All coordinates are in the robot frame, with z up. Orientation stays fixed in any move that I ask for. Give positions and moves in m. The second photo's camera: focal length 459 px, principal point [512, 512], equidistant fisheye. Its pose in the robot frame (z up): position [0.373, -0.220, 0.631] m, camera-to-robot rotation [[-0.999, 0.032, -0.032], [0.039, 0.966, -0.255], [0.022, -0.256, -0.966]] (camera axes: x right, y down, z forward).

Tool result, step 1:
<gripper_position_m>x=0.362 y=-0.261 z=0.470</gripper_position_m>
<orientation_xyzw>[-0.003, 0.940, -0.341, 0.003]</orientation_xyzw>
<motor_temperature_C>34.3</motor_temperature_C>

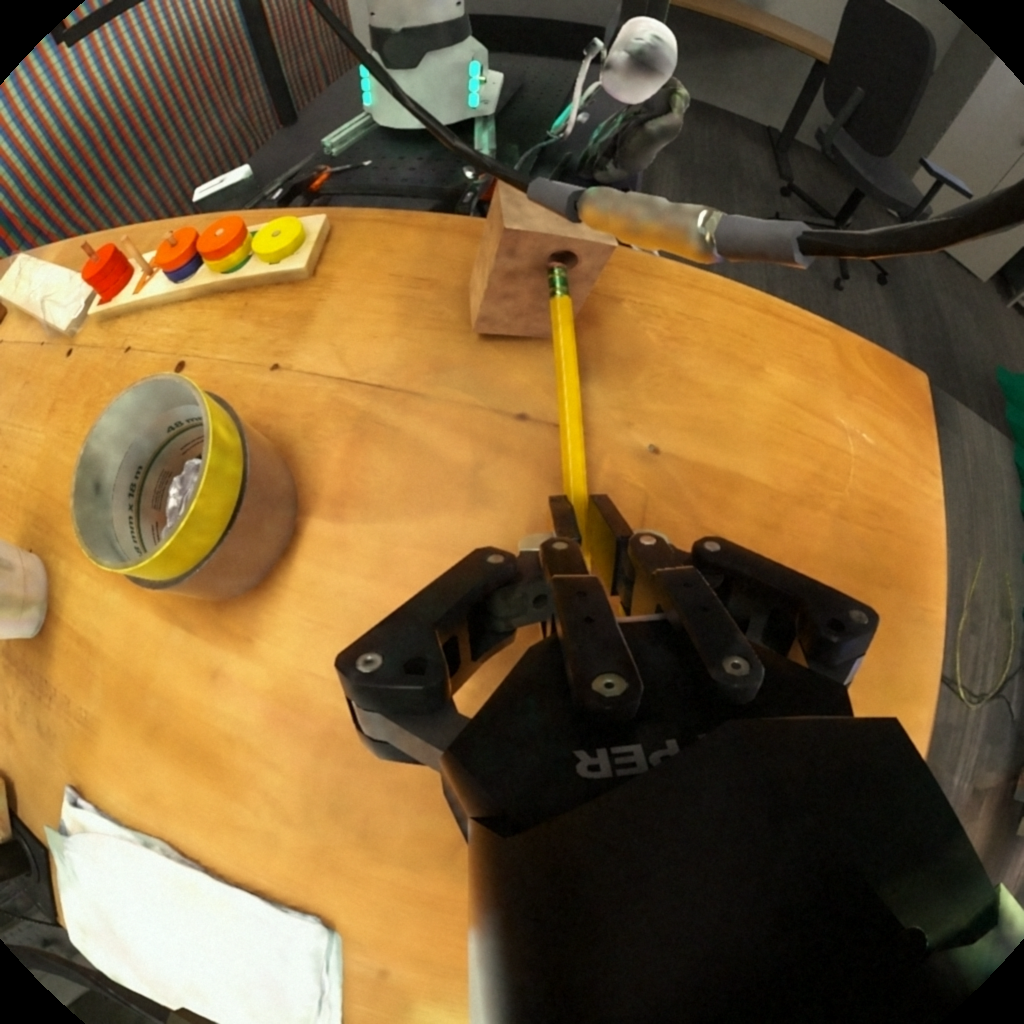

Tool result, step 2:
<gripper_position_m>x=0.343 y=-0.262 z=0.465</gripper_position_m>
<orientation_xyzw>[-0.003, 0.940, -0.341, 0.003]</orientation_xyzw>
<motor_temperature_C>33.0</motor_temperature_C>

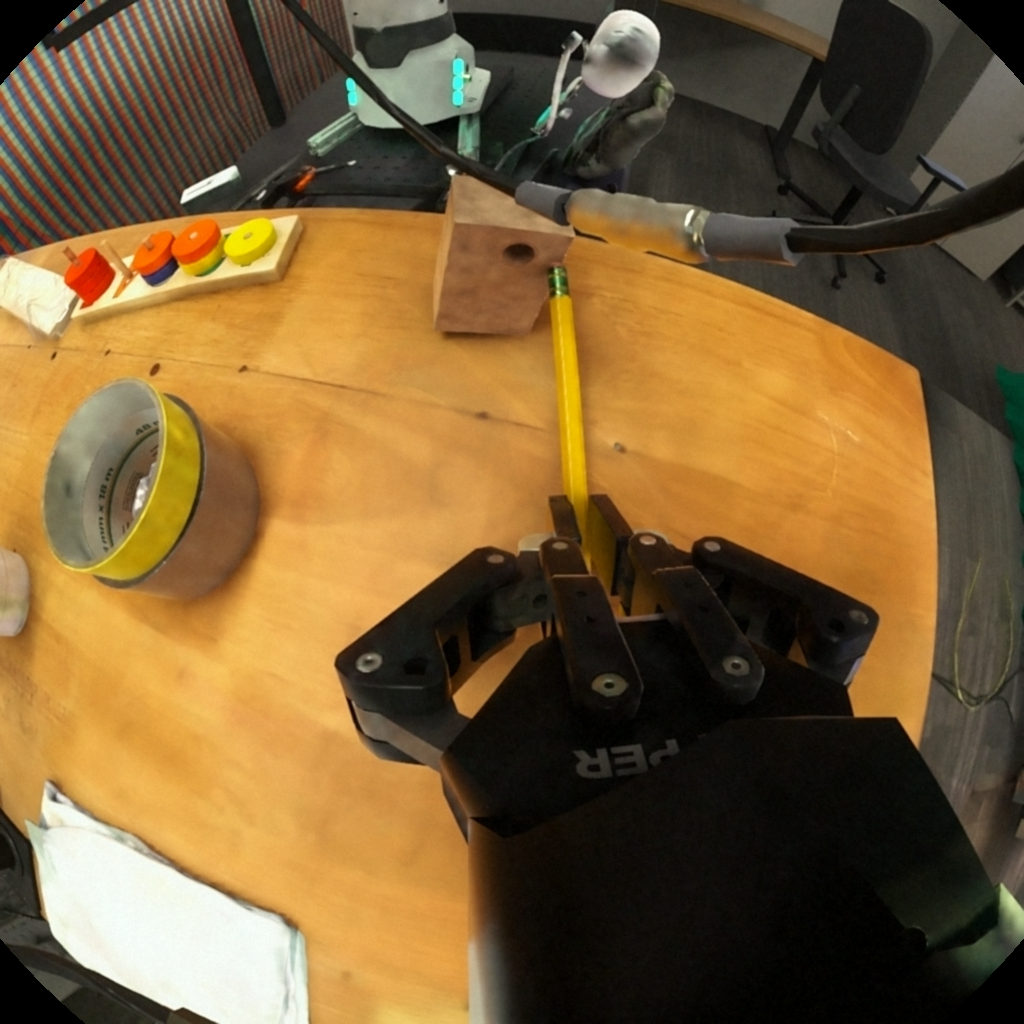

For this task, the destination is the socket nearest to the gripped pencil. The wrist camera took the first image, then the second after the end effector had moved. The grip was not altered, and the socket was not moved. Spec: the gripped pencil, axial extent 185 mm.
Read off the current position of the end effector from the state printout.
x=0.343 y=-0.262 z=0.465
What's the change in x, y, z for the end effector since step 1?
x=-0.019 y=-0.001 z=-0.005
